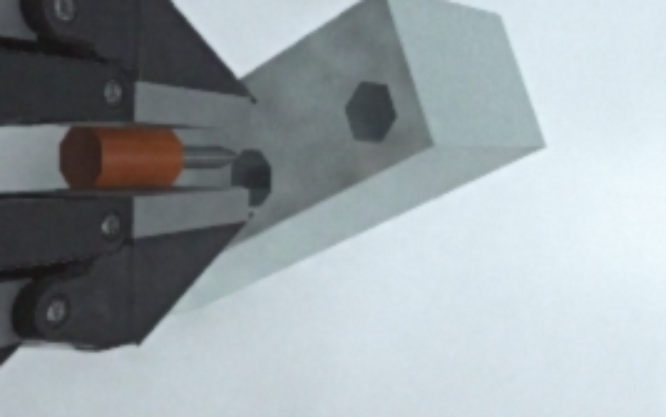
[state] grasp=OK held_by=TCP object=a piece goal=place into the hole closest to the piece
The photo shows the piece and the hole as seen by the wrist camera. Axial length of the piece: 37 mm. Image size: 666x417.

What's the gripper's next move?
Swing the piece's back end 3.4 deg away from the camera, pivoting on its leading end. Shift the piece 4.9 mm down in the image and 4.1 mm away from the camera. Then guide it straight in.
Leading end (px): (235, 156)
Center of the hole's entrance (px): (250, 178)
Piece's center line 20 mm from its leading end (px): (158, 157)
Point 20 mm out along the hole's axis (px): (175, 181)
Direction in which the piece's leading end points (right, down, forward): [0.46, 0.01, 0.89]
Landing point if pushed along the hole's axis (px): (263, 156)
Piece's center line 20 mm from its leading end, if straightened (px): (154, 157)
